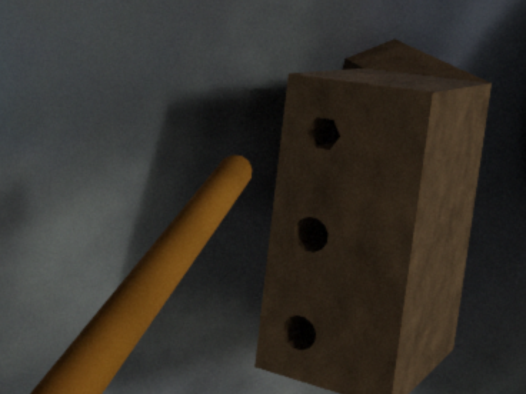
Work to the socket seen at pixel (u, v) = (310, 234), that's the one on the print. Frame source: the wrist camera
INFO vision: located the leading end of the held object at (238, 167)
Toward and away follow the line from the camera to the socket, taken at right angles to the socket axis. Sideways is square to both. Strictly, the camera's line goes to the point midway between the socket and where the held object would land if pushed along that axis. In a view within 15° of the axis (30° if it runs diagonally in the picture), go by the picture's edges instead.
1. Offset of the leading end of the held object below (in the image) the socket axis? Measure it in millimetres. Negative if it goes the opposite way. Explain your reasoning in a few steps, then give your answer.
Leading end at (238, 167), socket at (310, 234)
Gap along the axis ≈ 35.5 mm
Pushed straight in, it lands at (306, 150)
Its miss has a component of 80.6 px up in the image
Scale that way ≈ 4.54 px/mm
Offset = 80.6 / 4.54 = 17.8 mm
So: -17.8

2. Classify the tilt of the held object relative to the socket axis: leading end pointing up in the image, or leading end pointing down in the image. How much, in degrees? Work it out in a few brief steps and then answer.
Leading end at (238, 167)
50 mm back along its center line: (149, 284)
If it were straight, that would be at (96, 202)
The difference has a component of 95.4 px down in the image
At about 6.68 px/mm, that's 95.4 / 6.68 = 14.3 mm
Its back end leans asin(14.3 / 50) = 17° that way, so its leading end points up in the image
So: Up, 17°

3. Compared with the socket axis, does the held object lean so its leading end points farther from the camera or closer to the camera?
Farther
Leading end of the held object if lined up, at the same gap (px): (243, 263)
